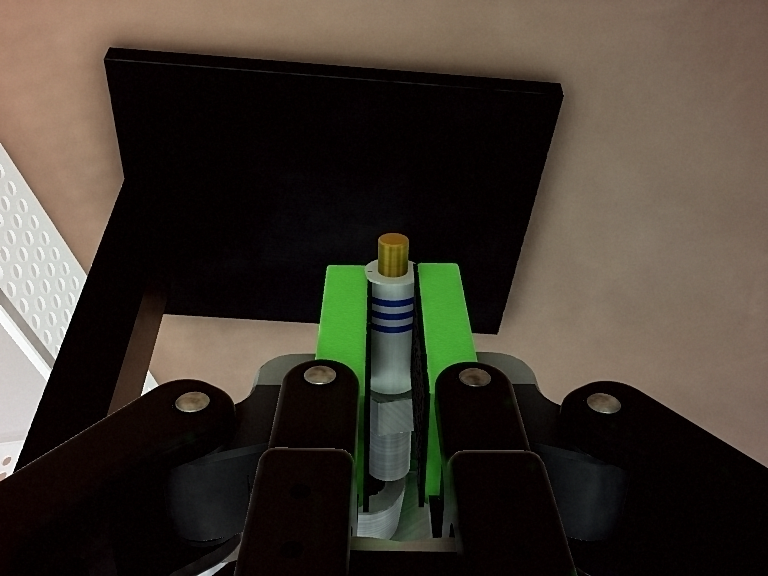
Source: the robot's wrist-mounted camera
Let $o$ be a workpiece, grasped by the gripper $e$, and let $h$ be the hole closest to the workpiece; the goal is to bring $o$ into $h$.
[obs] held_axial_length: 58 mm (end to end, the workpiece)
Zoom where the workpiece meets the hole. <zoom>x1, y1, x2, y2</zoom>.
<zoom>280, 320, 530, 570</zoom>
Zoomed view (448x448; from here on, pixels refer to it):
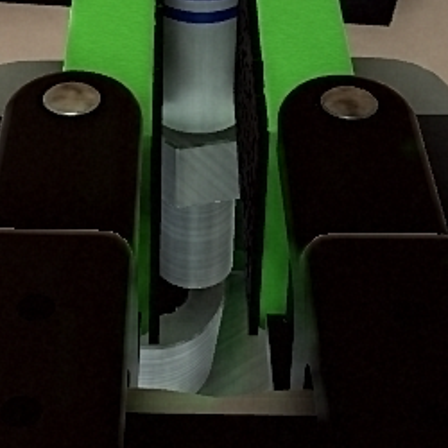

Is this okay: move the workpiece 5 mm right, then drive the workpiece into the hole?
No. That move goes the wrong way. Tilt the workpiece's tail end 5 degrees right and 14 degrees closer to the camera, pivoting on its leading end. Shift the workpiece 5 mm left. Then slide it straight in.
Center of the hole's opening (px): x=150, y=279
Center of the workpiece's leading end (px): x=193, y=264
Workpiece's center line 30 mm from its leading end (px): x=198, y=68
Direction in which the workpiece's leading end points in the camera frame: [-0.02, 0.88, 0.48]
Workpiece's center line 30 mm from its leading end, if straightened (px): x=217, y=114
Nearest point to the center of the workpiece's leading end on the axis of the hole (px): x=152, y=260
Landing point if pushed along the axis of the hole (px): x=190, y=283
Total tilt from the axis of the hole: 15 degrees
